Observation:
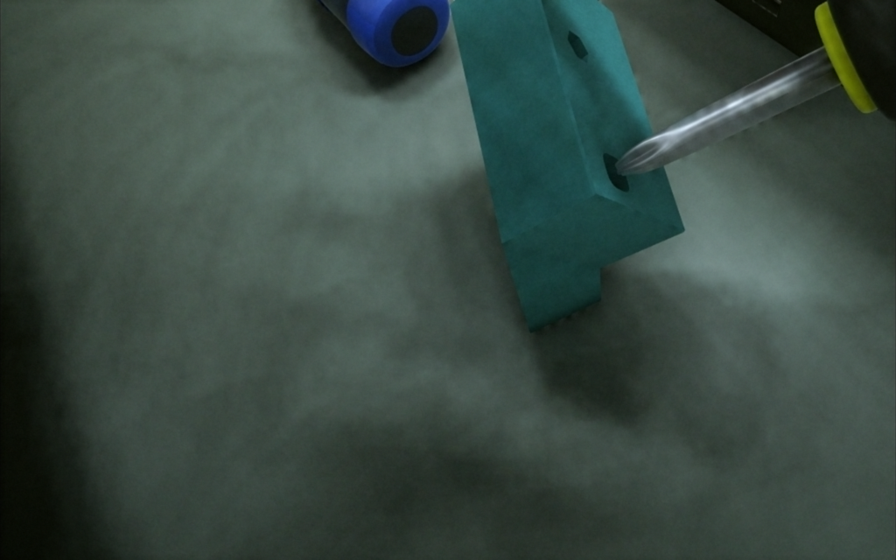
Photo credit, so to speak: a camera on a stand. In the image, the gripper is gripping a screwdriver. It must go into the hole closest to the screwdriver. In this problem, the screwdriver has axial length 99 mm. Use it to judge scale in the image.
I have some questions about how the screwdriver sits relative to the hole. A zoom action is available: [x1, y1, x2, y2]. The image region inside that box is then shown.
[570, 0, 810, 240]
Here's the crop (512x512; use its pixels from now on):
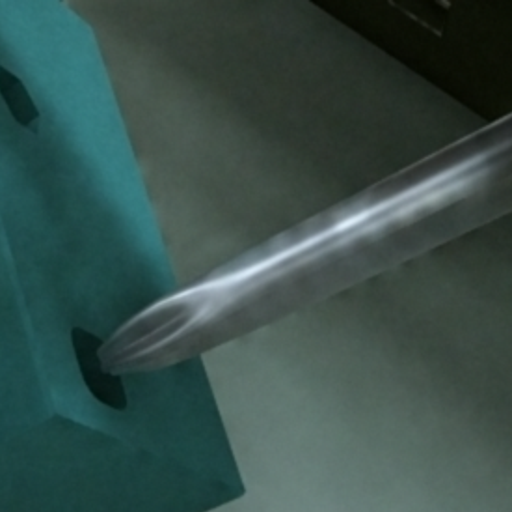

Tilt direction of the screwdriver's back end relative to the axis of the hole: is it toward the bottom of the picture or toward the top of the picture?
Down

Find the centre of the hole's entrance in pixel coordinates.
[99, 368]

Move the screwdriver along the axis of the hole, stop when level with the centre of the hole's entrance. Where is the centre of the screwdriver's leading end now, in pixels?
[86, 373]

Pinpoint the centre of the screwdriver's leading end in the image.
[105, 363]

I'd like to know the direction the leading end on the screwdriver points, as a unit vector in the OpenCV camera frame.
[-0.68, 0.31, 0.67]

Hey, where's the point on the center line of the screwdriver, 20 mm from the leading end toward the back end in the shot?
[330, 250]

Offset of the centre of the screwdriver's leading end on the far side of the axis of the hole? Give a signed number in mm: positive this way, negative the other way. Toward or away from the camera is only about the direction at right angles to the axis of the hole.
-3.0

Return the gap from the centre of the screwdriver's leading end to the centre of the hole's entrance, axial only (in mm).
1.9 mm

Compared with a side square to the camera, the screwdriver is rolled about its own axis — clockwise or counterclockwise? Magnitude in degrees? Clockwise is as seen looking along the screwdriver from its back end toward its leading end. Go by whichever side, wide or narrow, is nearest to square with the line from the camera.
Clockwise, 21°

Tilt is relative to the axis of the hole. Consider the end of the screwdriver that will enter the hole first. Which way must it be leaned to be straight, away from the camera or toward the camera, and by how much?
Toward the camera, 3°

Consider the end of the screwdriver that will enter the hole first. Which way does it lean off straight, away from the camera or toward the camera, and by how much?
Away from the camera, 3°
